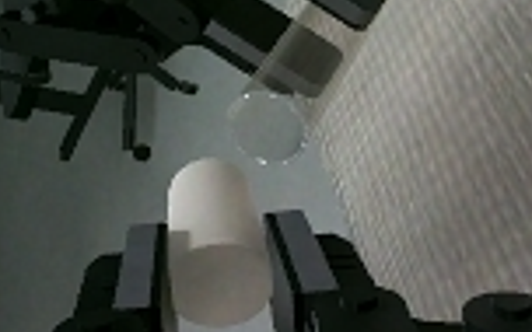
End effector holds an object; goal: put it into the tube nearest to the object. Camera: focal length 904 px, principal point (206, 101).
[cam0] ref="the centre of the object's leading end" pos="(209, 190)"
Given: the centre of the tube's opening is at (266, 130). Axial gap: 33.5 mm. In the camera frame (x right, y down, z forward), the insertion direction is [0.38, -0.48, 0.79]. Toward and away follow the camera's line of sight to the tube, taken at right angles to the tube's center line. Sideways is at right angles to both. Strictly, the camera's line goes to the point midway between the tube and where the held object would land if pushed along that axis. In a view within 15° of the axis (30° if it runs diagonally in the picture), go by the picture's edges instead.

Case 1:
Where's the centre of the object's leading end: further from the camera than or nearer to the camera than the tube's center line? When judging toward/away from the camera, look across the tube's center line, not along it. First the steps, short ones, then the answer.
Leading end at (209, 190), tube at (266, 130)
Gap along the axis ≈ 33.5 mm
Pushed straight in, it lands at (265, 109)
Its miss has a component of 17.3 px nearer to the camera
Scale that way ≈ 3.46 px/mm
Offset = 17.3 / 3.46 = 5.0 mm
Answer: Nearer

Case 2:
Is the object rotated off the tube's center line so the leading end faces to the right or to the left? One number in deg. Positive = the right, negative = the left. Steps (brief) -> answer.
Leading end at (209, 190)
30 mm back along its center line: (220, 288)
If it were straight, that would be at (144, 286)
The difference has a component of 63.7 px to the right
At about 5.8 px/mm, that's 63.7 / 5.8 = 11.0 mm
Its rear end leans asin(11.0 / 30) = 22° that way, so its leading end points to the left
Answer: -22

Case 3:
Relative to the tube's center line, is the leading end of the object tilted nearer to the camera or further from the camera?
Further

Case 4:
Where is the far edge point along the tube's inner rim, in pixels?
(249, 154)

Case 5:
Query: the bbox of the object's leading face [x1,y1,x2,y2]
[169, 156, 250, 223]

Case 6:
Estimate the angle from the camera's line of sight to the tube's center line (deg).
37 degrees

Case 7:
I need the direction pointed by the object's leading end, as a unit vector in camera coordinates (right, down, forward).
[-0.06, -0.47, 0.88]

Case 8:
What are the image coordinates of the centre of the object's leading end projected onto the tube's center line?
(211, 213)

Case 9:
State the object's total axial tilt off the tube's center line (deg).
26 degrees
